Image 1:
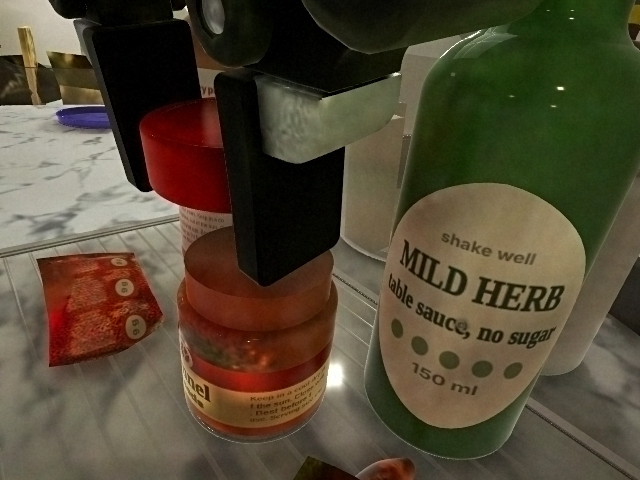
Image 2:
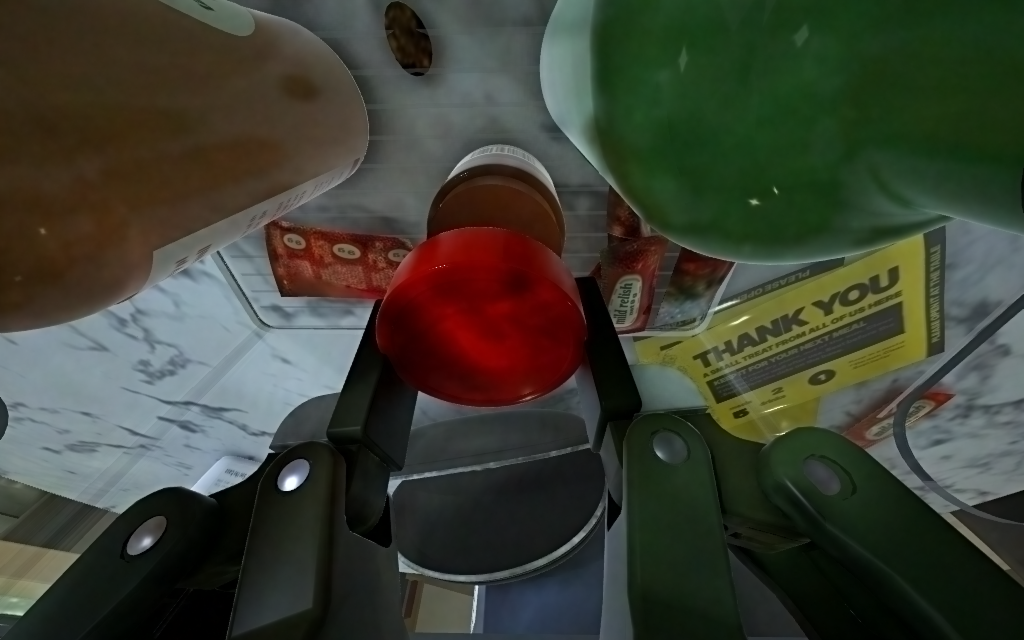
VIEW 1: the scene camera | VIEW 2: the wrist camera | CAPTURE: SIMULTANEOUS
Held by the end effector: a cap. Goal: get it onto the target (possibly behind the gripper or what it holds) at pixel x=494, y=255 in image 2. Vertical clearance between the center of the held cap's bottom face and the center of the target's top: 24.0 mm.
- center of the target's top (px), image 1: (261, 254)
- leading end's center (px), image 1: (249, 170)
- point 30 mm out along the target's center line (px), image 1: (264, 144)
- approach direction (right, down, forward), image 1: [-0.09, 0.88, 0.46]
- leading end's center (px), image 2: (486, 312)
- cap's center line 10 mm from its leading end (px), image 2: (483, 342)
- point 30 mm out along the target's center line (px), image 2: (485, 315)
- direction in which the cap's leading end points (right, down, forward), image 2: [0.00, -0.68, 0.74]
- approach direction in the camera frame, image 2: [0.02, -0.60, 0.80]
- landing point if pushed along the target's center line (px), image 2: (493, 266)
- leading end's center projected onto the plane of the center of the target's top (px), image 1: (248, 257)

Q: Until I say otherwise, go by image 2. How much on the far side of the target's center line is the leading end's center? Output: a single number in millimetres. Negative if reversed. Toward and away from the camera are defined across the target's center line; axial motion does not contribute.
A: 4

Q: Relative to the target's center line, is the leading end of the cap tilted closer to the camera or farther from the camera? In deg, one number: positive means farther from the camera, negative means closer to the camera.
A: -5

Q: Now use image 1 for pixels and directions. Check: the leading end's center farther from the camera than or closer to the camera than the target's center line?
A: closer

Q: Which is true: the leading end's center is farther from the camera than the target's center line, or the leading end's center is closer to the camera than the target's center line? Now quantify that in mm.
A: 2 mm closer
